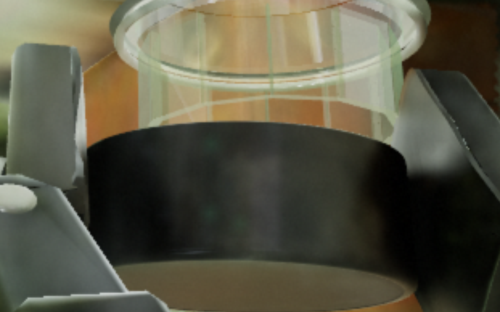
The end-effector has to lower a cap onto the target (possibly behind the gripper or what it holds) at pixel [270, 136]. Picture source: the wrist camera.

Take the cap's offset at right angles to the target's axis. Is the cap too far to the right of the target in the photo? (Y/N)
N
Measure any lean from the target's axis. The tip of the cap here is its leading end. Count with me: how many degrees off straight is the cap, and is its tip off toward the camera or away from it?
2 degrees, toward the camera.
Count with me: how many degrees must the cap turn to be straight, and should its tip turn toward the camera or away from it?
2 degrees, away from the camera.
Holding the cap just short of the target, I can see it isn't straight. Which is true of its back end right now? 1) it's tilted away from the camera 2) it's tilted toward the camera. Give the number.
1
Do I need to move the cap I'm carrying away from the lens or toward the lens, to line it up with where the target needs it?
I need to move it away from the lens.
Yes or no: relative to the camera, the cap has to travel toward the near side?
No
